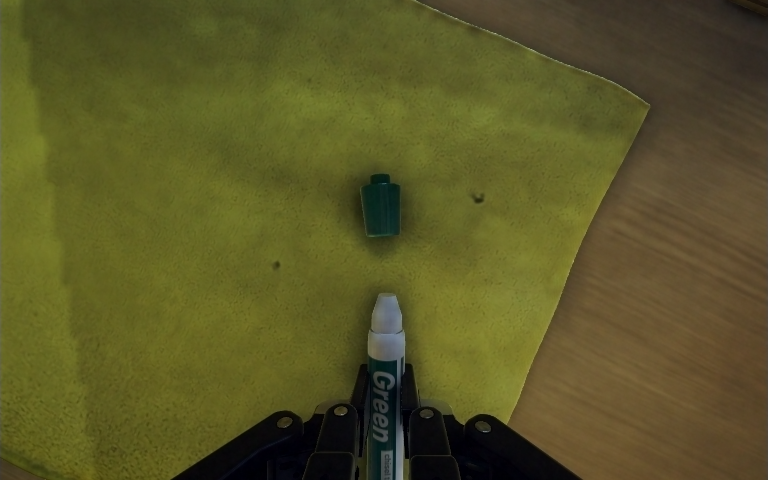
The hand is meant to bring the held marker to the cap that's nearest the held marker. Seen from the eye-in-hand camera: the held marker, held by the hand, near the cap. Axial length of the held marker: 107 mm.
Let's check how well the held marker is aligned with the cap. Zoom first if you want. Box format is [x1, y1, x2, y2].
[290, 210, 470, 390]
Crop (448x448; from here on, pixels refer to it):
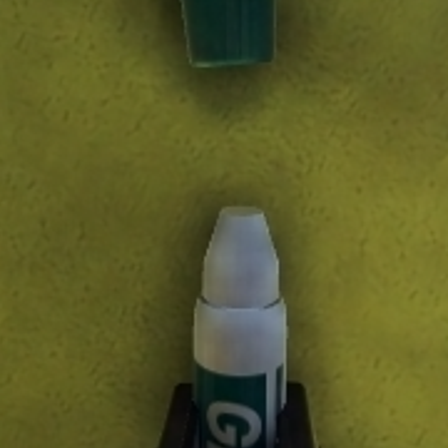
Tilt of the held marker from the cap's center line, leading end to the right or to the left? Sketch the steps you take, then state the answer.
Leading end at [241, 210]
30 mm back along its center line: [239, 364]
If it were straight, that would be at [251, 365]
The difference has a component of 11.4 px to the left
At about 5.2 px/mm, that's 11.4 / 5.2 = 2.2 mm
Its tail end leans asin(2.2 / 30) = 4° that way, so its leading end points to the right
Answer: Right
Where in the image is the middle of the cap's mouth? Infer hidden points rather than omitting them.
[232, 63]
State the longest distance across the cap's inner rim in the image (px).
78
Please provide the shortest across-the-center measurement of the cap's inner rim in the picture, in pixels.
2
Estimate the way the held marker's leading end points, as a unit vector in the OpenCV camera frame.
[0.01, -1.00, -0.05]
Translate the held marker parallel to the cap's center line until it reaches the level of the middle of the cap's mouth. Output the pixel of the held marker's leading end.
[232, 63]
